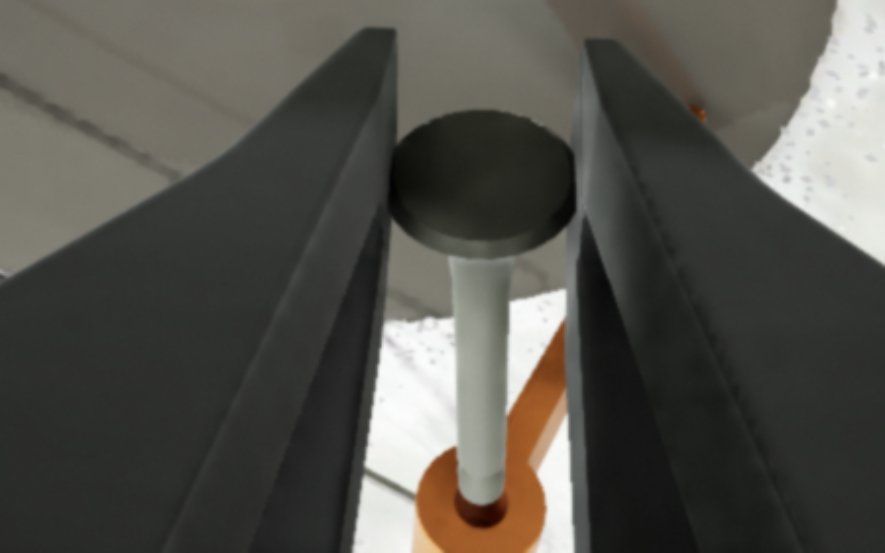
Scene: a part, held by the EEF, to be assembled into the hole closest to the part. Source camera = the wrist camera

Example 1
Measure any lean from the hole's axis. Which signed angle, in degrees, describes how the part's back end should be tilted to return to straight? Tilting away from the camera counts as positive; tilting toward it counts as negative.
-5°
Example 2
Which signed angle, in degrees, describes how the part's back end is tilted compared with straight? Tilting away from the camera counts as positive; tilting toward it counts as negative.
+5°
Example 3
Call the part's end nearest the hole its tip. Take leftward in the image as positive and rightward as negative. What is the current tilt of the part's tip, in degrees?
-5°
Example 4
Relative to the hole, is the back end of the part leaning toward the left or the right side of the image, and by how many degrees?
Toward the left side, 5 degrees
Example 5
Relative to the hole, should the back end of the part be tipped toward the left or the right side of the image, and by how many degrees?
Toward the right side, 5 degrees
